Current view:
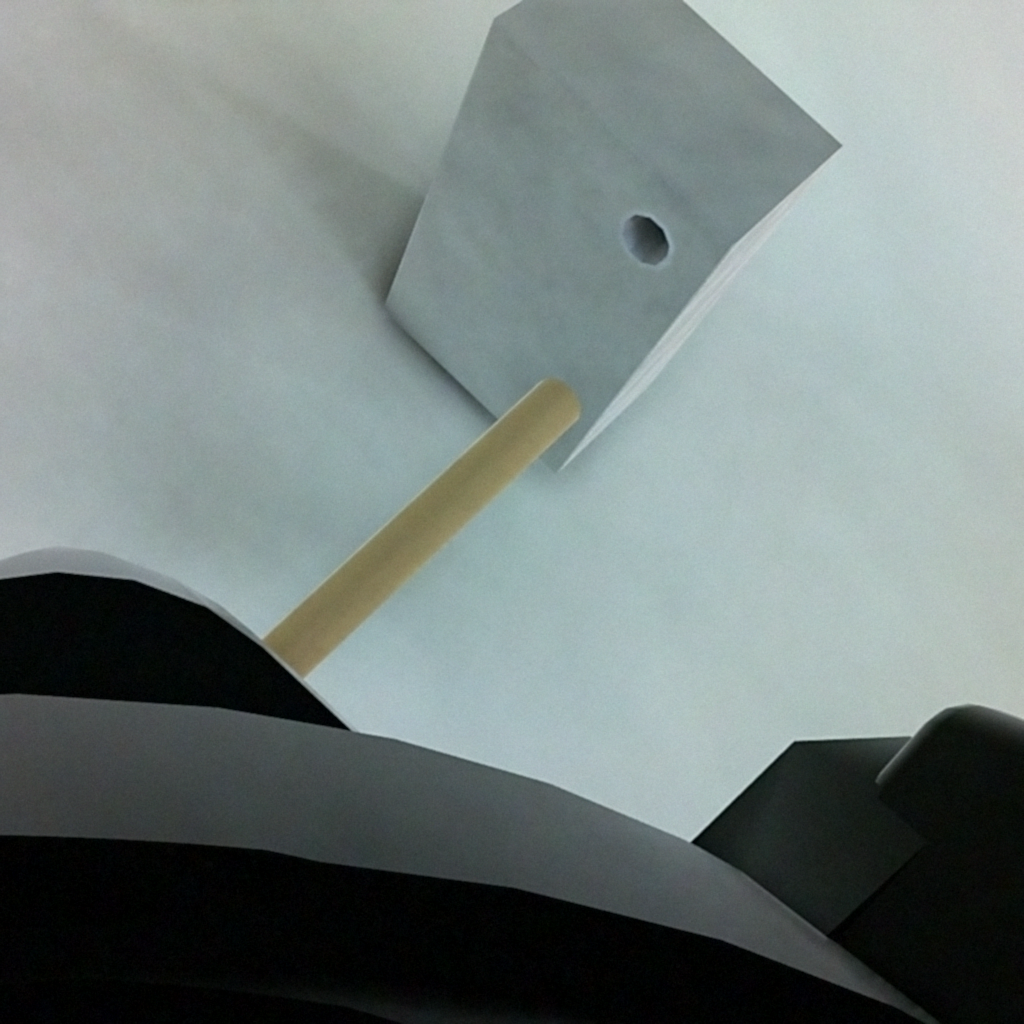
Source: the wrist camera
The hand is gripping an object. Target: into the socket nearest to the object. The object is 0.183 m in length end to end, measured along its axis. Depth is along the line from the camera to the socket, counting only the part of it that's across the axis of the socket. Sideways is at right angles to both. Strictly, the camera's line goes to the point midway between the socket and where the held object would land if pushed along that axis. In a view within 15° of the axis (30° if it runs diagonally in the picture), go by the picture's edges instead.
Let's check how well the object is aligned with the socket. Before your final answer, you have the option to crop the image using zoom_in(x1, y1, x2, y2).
zoom_in(350, 50, 900, 600)
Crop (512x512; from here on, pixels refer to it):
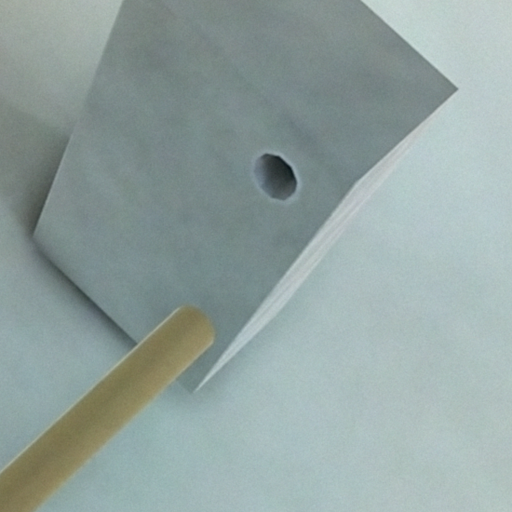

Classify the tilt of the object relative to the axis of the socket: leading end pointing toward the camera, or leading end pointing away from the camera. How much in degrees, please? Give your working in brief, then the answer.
If it were straight, the object would be seen about 55° from end-on
It's seen about 51° from end-on
Its rear end leans 55 - 51 = 4° toward the camera, so its leading end points away from the camera
Final answer: Away, 4°
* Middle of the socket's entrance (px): x=275, y=177
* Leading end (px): x=194, y=326
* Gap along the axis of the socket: 28.7 mm
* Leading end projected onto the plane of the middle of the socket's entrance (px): x=311, y=220
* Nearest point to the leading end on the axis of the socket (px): x=154, y=279
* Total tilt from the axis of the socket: 3°
